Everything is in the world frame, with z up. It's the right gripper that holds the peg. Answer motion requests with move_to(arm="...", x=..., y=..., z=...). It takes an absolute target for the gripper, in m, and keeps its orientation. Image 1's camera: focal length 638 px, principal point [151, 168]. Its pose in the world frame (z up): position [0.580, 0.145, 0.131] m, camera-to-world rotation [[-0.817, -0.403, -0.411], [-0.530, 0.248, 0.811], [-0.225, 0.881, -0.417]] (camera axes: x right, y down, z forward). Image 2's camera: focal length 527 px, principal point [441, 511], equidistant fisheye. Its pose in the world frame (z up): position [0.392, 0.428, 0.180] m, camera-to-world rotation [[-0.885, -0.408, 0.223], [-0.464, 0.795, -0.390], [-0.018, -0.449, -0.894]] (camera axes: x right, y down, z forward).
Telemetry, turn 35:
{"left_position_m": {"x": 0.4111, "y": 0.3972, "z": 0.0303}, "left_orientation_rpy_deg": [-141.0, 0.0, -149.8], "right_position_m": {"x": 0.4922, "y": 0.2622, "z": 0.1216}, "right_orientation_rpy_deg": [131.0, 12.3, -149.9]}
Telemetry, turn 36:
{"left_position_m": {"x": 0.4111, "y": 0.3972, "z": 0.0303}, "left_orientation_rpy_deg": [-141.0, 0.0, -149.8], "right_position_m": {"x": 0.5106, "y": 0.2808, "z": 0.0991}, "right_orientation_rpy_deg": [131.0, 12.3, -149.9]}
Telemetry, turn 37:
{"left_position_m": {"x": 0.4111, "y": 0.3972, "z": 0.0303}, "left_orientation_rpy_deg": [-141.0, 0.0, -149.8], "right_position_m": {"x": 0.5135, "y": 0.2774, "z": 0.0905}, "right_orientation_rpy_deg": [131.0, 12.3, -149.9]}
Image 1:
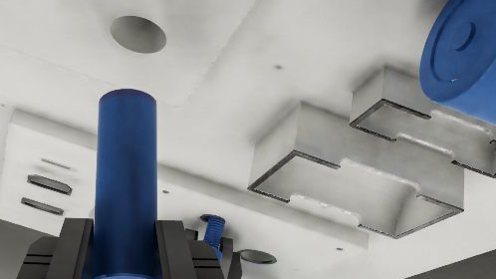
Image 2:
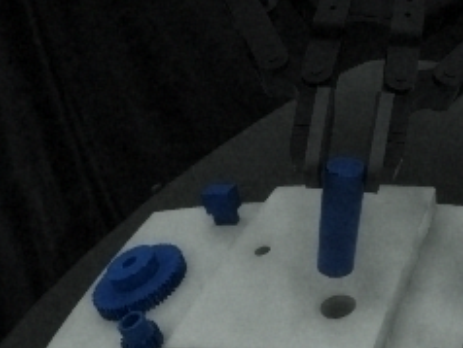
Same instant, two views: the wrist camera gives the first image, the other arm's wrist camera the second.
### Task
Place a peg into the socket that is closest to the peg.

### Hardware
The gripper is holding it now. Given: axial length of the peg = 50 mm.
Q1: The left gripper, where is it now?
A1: {"x": 0.4111, "y": 0.3972, "z": 0.0303}
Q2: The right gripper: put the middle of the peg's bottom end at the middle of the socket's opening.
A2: move_to(arm="right", x=0.5156, y=0.2789, z=0.0679)
